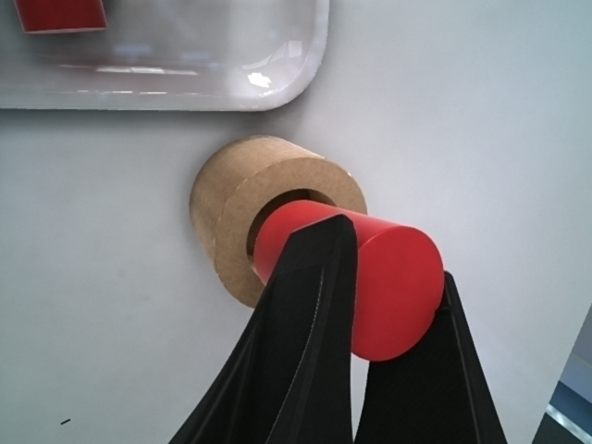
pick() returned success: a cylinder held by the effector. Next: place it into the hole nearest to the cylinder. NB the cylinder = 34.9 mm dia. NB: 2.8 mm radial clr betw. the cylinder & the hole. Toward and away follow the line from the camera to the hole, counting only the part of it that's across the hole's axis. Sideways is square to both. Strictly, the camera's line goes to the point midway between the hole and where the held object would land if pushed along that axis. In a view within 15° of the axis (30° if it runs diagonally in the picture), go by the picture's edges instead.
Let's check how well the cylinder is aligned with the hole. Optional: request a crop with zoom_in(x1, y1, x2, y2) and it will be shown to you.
zoom_in(130, 110, 450, 430)
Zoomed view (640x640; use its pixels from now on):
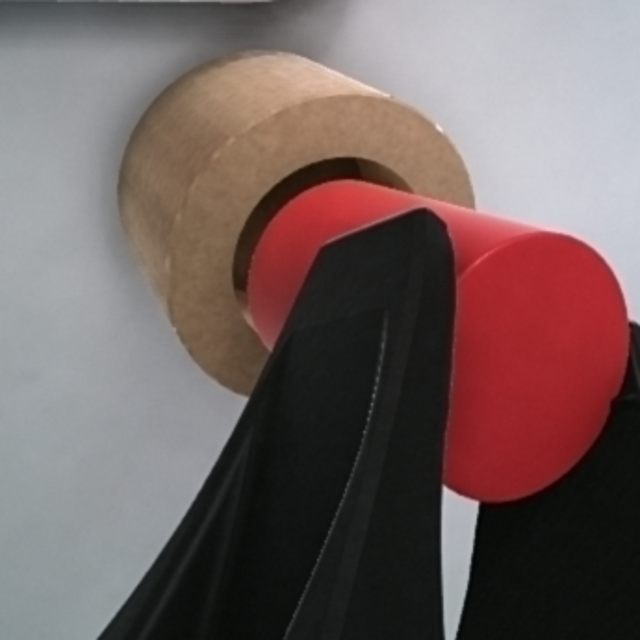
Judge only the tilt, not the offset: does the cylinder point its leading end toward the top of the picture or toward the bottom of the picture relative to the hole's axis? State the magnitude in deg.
9.5° down
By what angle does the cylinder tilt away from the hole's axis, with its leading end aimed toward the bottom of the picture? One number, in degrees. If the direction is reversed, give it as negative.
9.5
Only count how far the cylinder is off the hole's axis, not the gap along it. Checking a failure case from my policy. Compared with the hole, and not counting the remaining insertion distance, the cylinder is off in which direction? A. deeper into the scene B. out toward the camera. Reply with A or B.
B
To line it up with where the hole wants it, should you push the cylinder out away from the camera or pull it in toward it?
Push out
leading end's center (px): [339, 278]
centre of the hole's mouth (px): [334, 258]
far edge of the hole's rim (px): [393, 315]
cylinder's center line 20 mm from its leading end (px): [401, 308]
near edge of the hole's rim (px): [265, 194]
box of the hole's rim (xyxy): [232, 156, 426, 353]
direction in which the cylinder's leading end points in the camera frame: [-0.47, -0.18, 0.86]
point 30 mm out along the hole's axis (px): [411, 329]
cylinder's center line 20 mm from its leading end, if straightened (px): [393, 329]
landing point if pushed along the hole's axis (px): [311, 251]
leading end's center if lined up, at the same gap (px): [363, 285]
